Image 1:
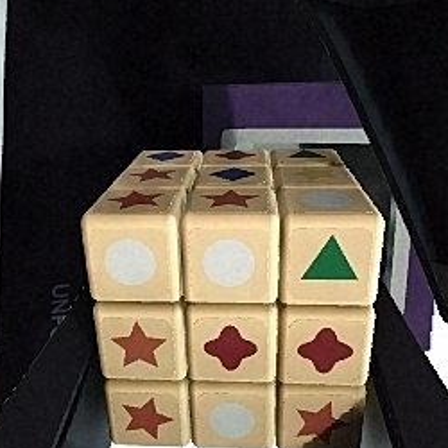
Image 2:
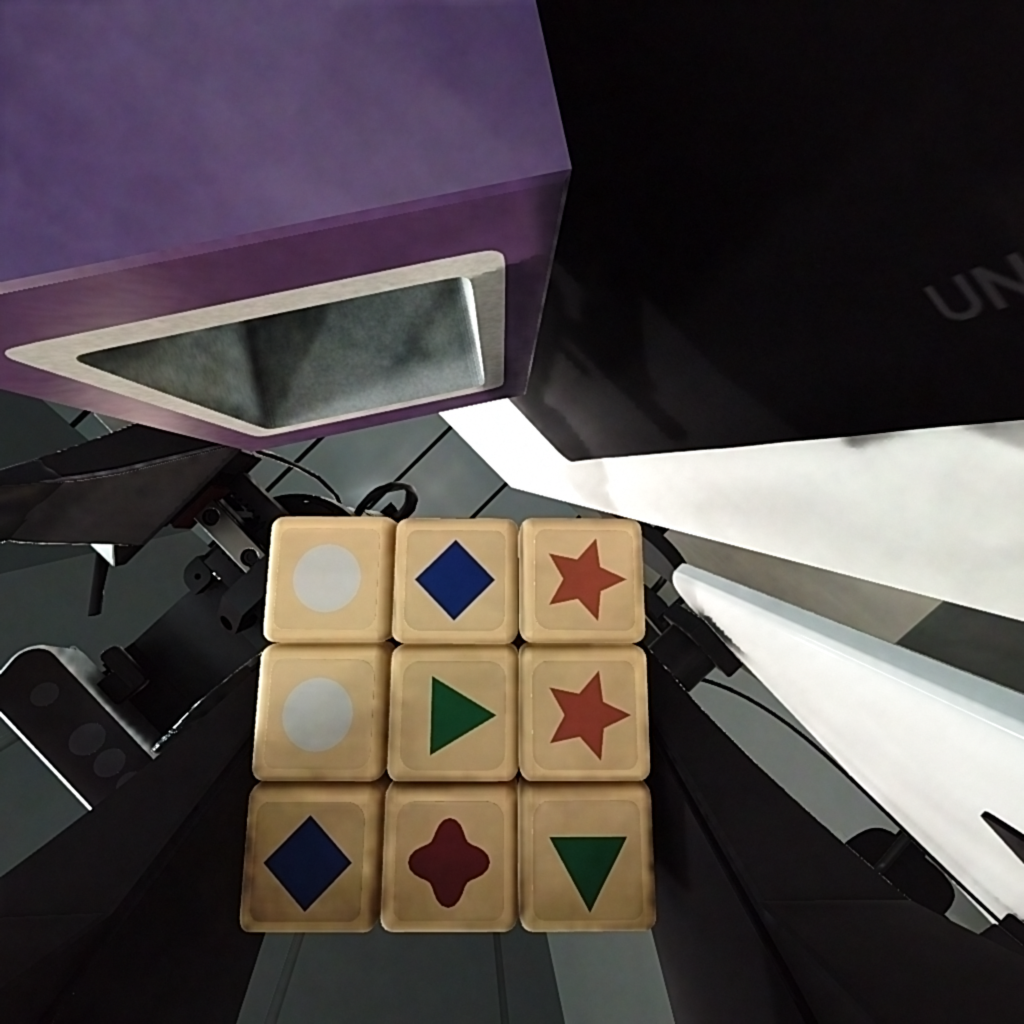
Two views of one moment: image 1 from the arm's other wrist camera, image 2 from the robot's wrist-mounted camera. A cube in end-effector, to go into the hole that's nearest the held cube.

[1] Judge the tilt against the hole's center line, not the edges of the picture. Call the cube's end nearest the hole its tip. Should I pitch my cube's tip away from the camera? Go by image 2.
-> No.
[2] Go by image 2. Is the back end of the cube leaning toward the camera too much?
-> Yes
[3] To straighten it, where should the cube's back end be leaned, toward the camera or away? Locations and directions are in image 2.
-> It should be leaned away from the camera.
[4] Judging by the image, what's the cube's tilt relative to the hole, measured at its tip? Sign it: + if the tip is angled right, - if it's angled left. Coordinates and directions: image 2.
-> 13°
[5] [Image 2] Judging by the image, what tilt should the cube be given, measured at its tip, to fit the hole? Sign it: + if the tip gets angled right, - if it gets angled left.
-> -13°
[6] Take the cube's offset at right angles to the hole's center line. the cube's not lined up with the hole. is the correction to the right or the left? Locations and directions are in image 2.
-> to the left
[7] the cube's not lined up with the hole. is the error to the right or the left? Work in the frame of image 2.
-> to the right
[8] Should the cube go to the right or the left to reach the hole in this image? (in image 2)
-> The left
